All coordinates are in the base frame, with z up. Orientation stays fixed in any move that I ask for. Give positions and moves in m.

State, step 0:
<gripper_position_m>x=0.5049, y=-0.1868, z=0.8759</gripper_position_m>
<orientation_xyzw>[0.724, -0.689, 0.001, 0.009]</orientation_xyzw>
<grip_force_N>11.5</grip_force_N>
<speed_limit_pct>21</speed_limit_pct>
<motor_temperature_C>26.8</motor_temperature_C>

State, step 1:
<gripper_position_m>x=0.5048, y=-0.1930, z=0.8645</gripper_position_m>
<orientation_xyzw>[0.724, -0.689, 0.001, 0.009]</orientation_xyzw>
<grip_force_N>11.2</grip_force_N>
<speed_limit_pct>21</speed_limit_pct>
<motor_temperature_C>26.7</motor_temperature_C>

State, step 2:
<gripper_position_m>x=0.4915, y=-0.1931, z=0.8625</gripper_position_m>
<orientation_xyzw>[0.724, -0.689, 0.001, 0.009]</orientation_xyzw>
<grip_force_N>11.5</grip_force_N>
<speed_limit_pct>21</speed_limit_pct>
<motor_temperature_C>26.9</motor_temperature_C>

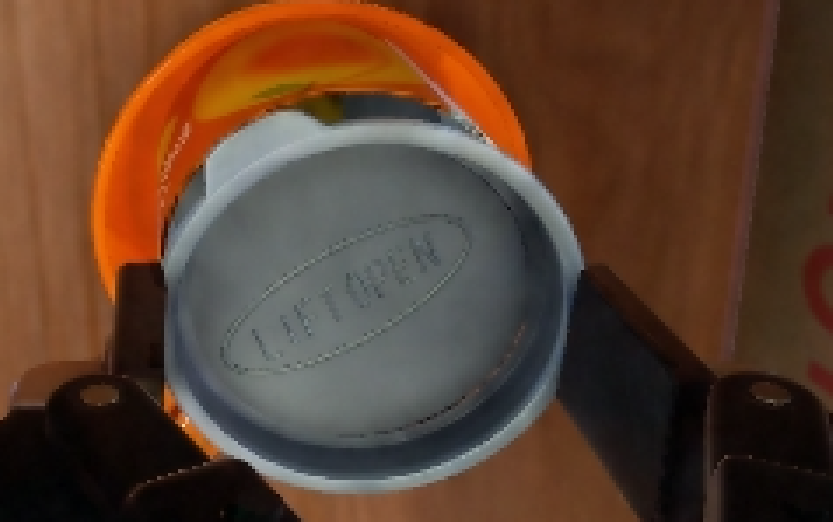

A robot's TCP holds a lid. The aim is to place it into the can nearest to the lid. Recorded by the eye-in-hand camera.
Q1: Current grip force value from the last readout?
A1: 11.5 N
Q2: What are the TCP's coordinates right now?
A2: x=0.4915, y=-0.1931, z=0.8625
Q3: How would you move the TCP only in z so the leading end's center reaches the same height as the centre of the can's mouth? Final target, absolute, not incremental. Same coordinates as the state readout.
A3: x=0.4915, y=-0.1931, z=0.8503
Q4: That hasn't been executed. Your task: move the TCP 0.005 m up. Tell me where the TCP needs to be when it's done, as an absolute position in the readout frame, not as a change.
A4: x=0.4915, y=-0.1931, z=0.8675
